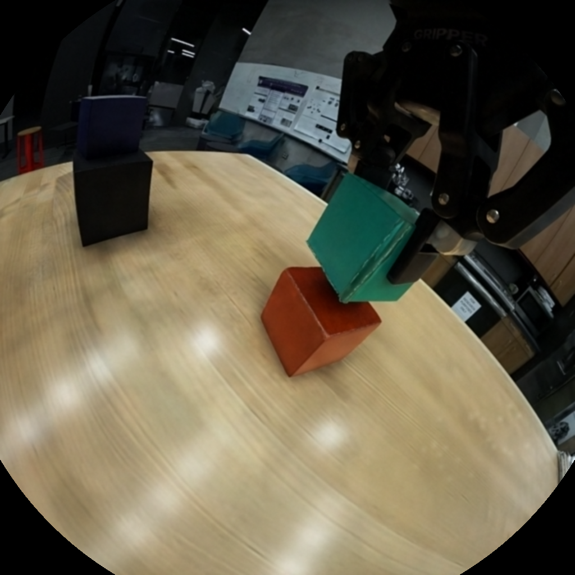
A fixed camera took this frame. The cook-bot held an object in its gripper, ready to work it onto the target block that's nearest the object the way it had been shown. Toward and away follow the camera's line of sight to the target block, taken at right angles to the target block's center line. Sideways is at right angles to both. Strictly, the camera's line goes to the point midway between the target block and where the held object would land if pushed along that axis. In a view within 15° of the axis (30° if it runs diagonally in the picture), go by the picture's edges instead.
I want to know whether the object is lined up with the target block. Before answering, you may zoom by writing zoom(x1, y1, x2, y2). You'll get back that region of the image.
zoom(240, 150, 490, 400)
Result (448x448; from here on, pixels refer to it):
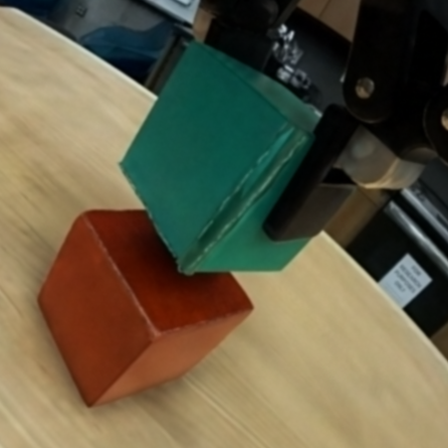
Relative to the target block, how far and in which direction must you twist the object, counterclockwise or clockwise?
Twist it 6° counterclockwise.
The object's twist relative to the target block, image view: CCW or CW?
CW
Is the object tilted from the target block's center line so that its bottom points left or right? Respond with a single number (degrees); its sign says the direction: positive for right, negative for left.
-1
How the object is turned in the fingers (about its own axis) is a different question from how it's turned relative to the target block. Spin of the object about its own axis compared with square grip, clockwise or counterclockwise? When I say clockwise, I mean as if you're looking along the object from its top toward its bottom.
Counterclockwise
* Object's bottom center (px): [201, 219]
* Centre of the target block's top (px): [173, 259]
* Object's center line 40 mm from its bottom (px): [277, 114]
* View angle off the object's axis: 64 degrees
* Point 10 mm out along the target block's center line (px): [188, 238]
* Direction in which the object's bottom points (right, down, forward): [-0.39, 0.68, 0.62]
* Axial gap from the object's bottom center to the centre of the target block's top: 18.0 mm
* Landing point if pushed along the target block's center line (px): [173, 258]
